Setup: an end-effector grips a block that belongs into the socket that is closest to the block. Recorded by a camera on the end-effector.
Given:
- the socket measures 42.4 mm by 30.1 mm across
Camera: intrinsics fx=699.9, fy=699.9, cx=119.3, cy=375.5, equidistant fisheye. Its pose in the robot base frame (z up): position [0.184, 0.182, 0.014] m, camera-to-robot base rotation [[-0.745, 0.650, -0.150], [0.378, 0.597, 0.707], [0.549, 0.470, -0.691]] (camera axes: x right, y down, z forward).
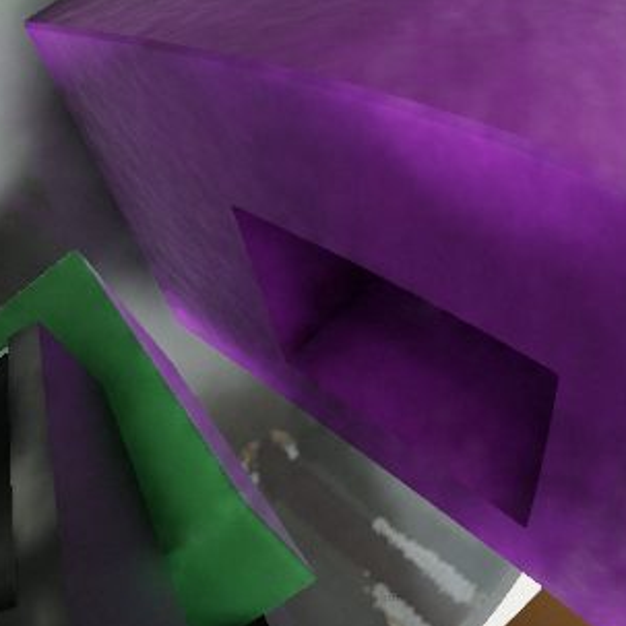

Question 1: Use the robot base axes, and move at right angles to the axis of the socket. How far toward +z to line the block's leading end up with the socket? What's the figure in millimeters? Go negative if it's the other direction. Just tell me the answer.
9.6

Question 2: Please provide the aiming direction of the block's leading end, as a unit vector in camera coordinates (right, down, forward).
[0.79, -0.60, -0.12]

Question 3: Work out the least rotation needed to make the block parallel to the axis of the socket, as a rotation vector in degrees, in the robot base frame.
[0, -14, -8]

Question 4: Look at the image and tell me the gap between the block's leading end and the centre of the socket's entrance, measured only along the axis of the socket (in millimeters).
19.5 mm

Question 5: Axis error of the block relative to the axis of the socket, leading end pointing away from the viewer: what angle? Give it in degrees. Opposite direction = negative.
-14

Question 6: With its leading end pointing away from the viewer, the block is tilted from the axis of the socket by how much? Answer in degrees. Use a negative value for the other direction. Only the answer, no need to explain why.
-14

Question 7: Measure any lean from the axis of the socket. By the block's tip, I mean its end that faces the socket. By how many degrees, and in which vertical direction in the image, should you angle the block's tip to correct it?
7° up

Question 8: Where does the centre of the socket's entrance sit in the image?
(387, 366)

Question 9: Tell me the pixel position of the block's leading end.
(196, 410)

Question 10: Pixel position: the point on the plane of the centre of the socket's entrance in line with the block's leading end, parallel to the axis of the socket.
(318, 298)

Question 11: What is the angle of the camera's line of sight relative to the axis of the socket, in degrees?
65°

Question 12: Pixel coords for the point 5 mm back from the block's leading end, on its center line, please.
(159, 438)

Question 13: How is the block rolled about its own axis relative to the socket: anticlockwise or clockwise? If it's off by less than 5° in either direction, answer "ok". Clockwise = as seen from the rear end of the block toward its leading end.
ok

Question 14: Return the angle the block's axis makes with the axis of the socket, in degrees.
16°
